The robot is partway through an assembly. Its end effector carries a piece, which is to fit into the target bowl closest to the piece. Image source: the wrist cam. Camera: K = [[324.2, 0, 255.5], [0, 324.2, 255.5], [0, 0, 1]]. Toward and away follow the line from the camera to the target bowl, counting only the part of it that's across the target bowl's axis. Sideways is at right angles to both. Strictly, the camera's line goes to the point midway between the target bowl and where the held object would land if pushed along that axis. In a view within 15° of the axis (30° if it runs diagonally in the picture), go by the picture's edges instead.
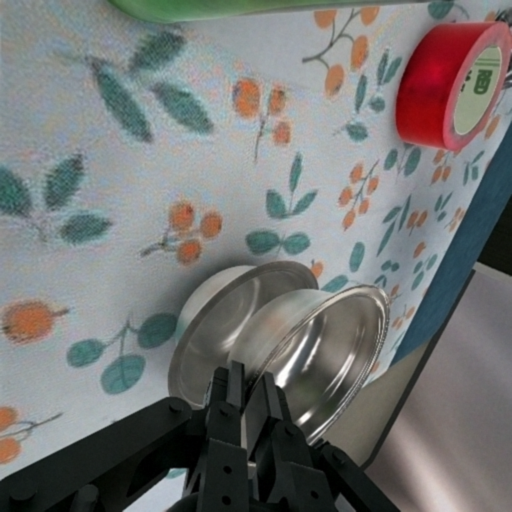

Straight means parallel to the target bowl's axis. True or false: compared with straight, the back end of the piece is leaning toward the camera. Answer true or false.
true
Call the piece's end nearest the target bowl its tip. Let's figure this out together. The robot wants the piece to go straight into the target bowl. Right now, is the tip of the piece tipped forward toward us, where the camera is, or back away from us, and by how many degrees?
Back away from us, 2 degrees.
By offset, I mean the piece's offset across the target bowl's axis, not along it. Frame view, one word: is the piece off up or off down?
up
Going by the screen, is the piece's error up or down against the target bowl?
The error is up on the screen.
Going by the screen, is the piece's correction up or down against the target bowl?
The correction is down on the screen.
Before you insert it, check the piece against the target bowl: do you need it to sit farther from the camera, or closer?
Farther
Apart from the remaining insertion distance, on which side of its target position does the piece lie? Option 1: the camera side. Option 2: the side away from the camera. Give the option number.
1
